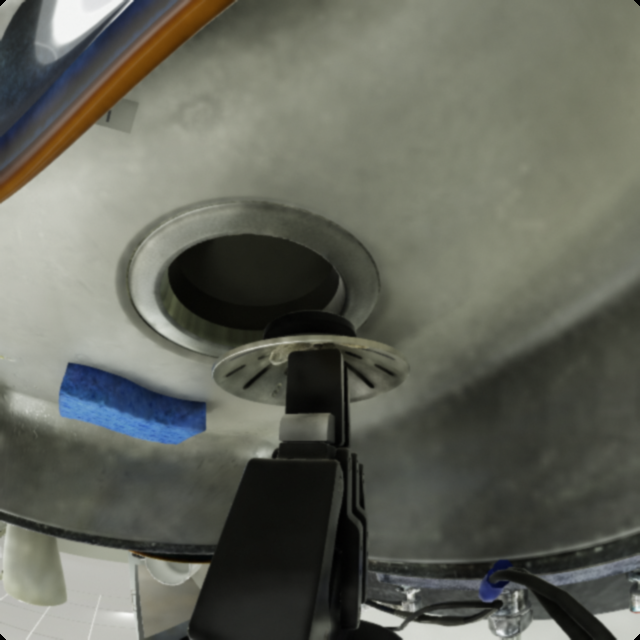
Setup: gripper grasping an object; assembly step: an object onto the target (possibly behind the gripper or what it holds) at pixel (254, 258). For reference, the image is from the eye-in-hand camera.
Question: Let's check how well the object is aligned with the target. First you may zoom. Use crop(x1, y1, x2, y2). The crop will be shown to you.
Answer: crop(80, 60, 450, 430)
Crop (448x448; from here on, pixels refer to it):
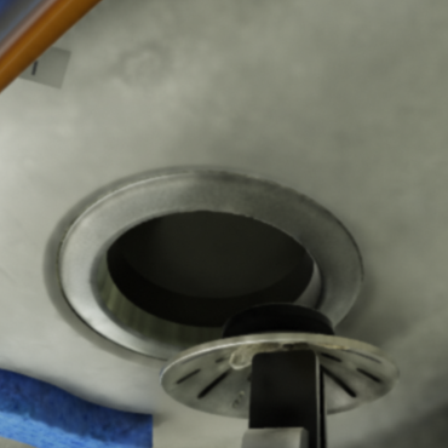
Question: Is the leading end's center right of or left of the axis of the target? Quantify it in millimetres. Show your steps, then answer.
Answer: Leading end at [278, 325], target at [211, 240]
Gap along the axis ≈ 40.0 mm
Pushed straight on, it lands at [272, 247]
Its miss has a component of 60.6 px right
Scale that way ≈ 2.31 px/mm
Offset = 60.6 / 2.31 = 26.2 mm
Answer: right, 26.2 mm
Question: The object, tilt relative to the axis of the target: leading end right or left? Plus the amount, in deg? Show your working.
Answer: Leading end at [278, 325]
10 mm back along its center line: [278, 350]
If it were straight, that would be at [280, 349]
The difference has a component of 1.1 px left
At about 2.73 px/mm, that's 1.1 / 2.73 = 0.4 mm
Its rear end leans asin(0.4 / 10) = 2° that way, so its leading end points right
Answer: right, 2 degrees
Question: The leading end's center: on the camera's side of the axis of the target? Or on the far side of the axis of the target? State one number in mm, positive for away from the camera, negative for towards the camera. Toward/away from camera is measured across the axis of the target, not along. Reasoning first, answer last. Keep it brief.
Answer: Leading end at [278, 325], target at [211, 240]
Gap along the axis ≈ 40.0 mm
Pushed straight on, it lands at [272, 247]
Its miss has a component of 7.6 px away from the camera
Scale that way ≈ 1.58 px/mm
Offset = 7.6 / 1.58 = 4.8 mm
Answer: 4.8
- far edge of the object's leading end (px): [275, 347]
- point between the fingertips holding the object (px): [290, 365]
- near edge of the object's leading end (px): [282, 299]
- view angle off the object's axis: 62 degrees
